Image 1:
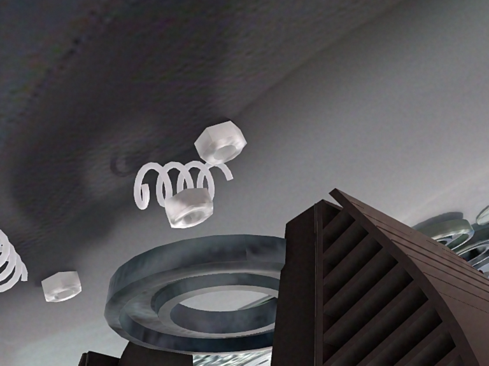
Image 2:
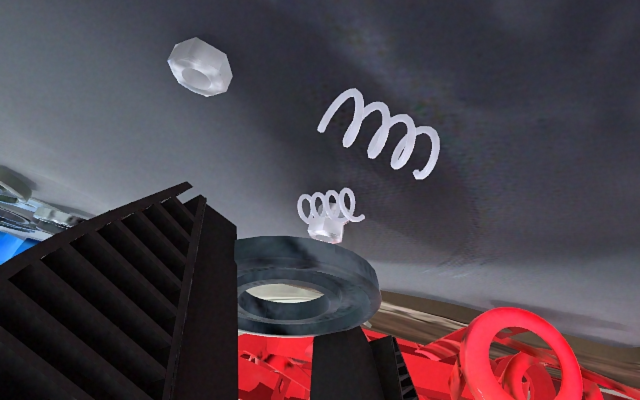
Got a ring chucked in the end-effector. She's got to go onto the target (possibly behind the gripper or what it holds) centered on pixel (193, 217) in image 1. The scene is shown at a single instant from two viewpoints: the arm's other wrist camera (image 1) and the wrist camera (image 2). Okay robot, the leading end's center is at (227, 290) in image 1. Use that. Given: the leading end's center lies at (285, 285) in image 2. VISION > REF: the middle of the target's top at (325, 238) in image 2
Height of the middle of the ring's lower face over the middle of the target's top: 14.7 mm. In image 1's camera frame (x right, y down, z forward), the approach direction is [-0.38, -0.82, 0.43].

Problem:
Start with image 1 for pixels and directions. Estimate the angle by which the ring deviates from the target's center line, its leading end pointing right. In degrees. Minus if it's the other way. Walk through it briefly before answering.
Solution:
Leading end at (227, 290)
10 mm back along its center line: (229, 338)
If it were straight, that would be at (246, 336)
The difference has a component of 16.1 px left
At about 5.18 px/mm, that's 16.1 / 5.18 = 3.1 mm
Its back end leans asin(3.1 / 10) = 18° that way, so its leading end points right
Answer: 18
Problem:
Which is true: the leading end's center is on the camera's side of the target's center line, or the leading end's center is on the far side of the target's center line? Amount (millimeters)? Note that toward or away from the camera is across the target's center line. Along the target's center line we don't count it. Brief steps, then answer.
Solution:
Image 1: leading end at (227, 290), target at (193, 217)
Image 2: leading end at (285, 285), target at (325, 238)
Let g be the gap along the axis, d the offset away from image 1's camera, and s the offset to the right in image 1
s ≈ 0.7 mm
In image 1 it looks 16.3 mm out along the axis: 0.91 g + 0.41 d = 16.3
In image 2 it looks -7.2 mm across the axis (right is positive): -0.98 d - 0.19 s = -7.2
Solving: g = 14.7 mm, d = 7.2 mm
Answer: 7.2 mm to the far side
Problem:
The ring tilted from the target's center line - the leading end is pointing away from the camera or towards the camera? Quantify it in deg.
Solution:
8° away
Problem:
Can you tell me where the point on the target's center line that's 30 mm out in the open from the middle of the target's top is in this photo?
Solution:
(250, 357)
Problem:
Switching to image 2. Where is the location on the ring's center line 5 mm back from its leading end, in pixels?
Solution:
(284, 303)
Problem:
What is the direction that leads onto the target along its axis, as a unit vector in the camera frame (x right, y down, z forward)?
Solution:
[0.22, -0.90, 0.38]
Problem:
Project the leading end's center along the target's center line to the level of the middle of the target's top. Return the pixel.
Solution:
(299, 232)
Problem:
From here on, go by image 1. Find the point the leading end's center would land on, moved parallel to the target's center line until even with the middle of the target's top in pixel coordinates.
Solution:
(201, 228)
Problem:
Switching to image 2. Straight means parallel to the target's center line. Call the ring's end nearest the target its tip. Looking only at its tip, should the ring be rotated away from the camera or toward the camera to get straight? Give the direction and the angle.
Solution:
Toward the camera, 17°
